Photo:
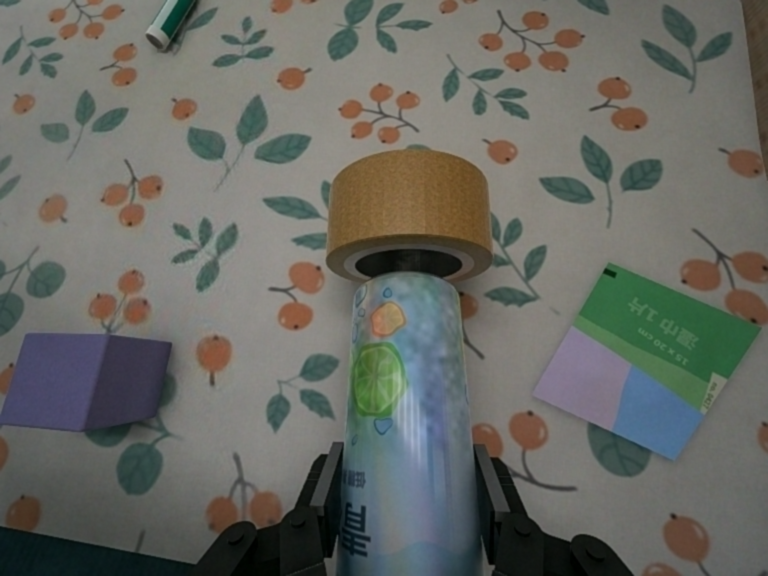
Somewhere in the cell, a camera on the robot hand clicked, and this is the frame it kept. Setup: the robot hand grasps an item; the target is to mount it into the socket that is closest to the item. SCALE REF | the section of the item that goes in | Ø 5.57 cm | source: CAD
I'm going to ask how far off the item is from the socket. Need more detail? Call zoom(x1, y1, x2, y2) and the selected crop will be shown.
zoom(180, 146, 610, 576)
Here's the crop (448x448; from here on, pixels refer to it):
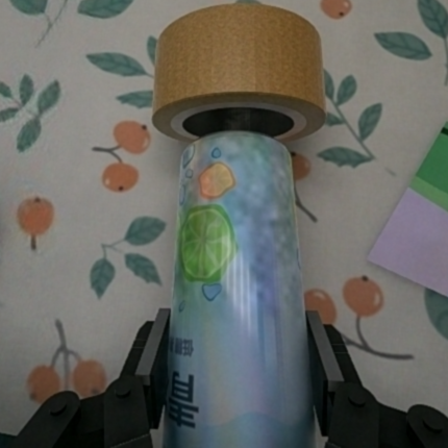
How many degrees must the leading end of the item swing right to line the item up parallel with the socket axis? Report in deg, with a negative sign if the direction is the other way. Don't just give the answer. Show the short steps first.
Leading end at (235,151)
50 mm back along its center line: (236,251)
If it were straight, that would be at (235,252)
The difference has a component of 0.6 px right
At about 2.13 px/mm, that's 0.6 / 2.13 = 0.3 mm
Its rear end leans asin(0.3 / 50) = 0° that way
Answer: 0
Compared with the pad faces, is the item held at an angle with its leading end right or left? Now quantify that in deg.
0 degrees
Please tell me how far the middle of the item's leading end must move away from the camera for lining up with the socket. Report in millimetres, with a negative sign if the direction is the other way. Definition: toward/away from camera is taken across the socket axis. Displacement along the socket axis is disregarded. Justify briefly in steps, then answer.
Leading end at (235,151), socket at (237,127)
Gap along the axis ≈ 12.1 mm
Pushed straight in, it lands at (235,129)
Its miss has a component of 2.6 px away from the camera
Scale that way ≈ 0.57 px/mm
Offset = 2.6 / 0.57 = 4.6 mm
Answer: -4.6
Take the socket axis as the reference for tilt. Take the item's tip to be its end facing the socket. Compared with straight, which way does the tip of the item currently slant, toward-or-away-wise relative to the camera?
Away from the camera
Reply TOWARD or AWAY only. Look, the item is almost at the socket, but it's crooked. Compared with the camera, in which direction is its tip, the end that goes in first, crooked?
AWAY
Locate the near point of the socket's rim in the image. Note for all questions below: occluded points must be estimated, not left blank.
(237,107)
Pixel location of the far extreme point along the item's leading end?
(235,170)
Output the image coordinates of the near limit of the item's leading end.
(235,128)
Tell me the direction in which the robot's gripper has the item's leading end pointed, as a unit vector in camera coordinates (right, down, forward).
[0.02, -0.90, 0.43]
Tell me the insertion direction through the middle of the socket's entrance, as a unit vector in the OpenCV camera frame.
[0.01, -0.97, 0.24]
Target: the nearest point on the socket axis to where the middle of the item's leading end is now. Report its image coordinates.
(237,149)
